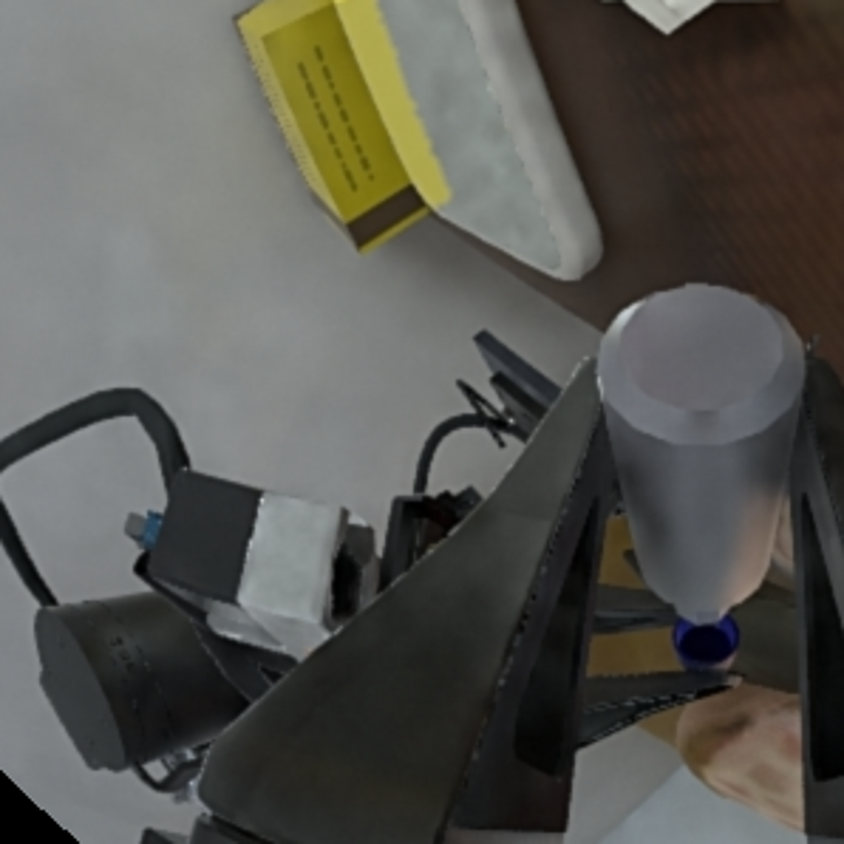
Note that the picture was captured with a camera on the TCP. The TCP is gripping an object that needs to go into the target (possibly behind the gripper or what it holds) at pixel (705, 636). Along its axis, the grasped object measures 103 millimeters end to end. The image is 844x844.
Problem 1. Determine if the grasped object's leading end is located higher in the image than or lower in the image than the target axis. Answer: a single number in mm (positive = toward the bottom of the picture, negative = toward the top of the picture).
-4

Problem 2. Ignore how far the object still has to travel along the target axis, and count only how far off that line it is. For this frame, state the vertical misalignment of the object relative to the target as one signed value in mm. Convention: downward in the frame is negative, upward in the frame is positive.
+4 mm

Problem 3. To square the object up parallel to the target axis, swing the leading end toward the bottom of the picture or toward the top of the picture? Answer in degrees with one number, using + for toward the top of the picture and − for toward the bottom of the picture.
3

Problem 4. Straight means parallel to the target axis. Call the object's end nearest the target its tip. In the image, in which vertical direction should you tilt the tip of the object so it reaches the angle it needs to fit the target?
Up

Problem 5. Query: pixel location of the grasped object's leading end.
[702, 599]

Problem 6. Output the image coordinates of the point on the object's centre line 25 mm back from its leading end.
[701, 565]

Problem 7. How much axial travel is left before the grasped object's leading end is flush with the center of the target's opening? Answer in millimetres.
Unclear when looking along the axis: roughly 10 to 31 mm. A look from the side would settle it.
